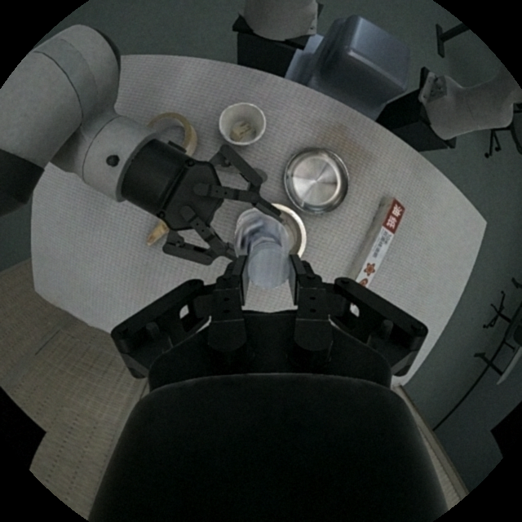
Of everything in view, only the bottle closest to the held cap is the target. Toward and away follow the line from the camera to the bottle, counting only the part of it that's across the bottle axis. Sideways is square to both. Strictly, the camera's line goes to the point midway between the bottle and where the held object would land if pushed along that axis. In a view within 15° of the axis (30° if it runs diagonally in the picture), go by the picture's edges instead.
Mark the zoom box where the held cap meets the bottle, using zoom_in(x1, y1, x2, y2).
zoom_in(200, 220, 300, 320)
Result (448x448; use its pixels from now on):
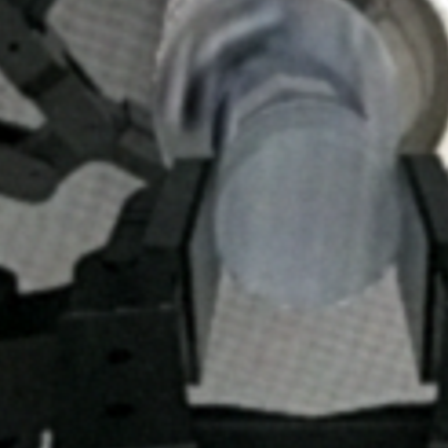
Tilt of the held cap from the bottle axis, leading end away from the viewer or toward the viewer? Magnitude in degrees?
1 degree toward
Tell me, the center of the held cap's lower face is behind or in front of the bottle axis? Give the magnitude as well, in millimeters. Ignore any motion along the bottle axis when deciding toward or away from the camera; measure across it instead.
2.4 mm behind
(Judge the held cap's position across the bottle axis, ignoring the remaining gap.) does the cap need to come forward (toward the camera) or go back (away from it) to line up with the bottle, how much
forward, 2.4 mm
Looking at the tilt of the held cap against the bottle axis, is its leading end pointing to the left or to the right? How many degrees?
7 degrees right
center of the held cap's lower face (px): (306, 188)
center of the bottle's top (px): (298, 155)
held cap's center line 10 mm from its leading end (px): (307, 210)
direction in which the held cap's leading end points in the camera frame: [0.02, -0.36, 0.93]
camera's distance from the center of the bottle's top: 17.6 cm
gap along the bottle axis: 11.2 mm
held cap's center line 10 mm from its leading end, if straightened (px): (314, 206)
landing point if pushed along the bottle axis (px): (299, 169)
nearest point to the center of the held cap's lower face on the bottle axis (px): (306, 173)
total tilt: 7 degrees
